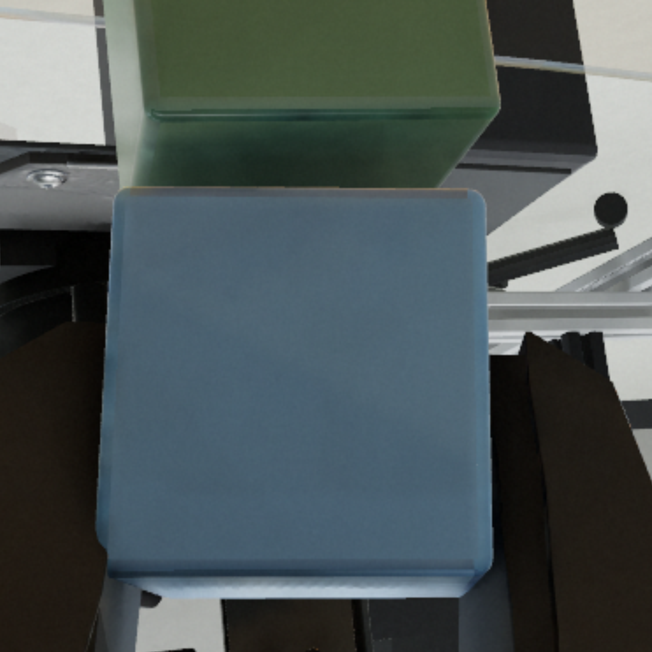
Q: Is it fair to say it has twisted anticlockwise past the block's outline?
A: Yes

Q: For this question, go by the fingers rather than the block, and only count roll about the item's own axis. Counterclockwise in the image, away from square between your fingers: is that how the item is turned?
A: Yes

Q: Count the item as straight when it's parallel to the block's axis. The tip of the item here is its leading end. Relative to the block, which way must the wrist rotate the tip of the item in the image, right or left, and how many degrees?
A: Left, 7 degrees

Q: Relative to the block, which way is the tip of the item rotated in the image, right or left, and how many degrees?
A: Right, 7 degrees
